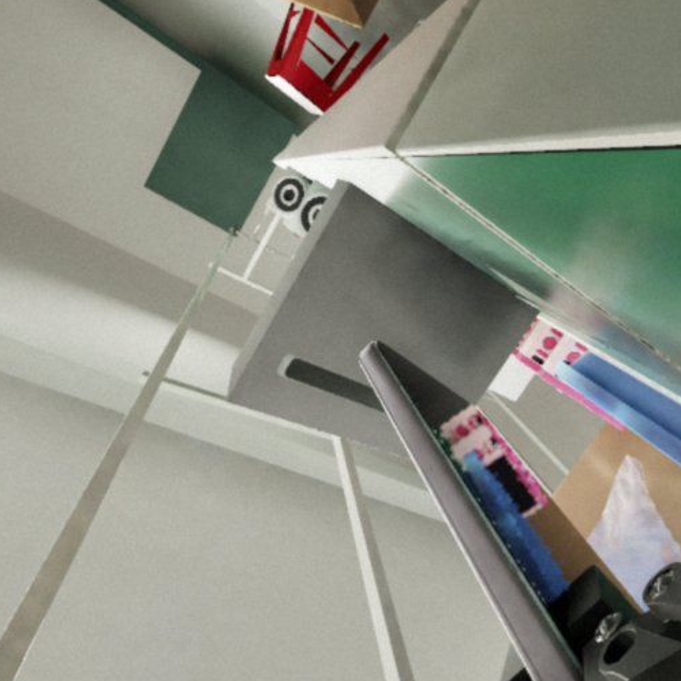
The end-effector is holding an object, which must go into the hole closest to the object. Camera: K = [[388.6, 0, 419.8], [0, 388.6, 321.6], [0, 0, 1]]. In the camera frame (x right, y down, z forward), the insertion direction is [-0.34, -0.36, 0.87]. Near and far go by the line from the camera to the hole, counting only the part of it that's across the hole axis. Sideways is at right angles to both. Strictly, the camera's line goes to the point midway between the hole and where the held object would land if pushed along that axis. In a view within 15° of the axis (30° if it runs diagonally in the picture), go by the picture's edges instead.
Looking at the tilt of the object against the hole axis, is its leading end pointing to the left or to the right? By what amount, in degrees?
2° left

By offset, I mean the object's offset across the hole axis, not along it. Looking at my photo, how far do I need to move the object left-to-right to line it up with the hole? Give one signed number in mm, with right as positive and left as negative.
-25 mm

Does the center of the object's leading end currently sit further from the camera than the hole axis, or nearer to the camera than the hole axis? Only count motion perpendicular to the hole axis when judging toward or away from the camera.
nearer

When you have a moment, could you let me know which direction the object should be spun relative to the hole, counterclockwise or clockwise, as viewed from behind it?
Counterclockwise

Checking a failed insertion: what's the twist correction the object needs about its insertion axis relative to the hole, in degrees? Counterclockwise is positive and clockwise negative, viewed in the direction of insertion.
11°

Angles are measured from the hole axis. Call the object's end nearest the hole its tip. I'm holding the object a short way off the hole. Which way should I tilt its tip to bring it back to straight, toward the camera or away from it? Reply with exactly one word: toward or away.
away
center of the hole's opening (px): (365, 395)
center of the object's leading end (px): (424, 382)
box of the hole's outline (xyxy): [282, 356, 433, 427]
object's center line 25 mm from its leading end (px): (455, 426)
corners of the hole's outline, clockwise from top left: (293, 356), (433, 411), (423, 427), (282, 375)
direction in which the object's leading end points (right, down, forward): [-0.43, -0.50, 0.75]
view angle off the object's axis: 49°
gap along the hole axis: 31 mm
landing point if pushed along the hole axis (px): (401, 350)
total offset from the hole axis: 28 mm
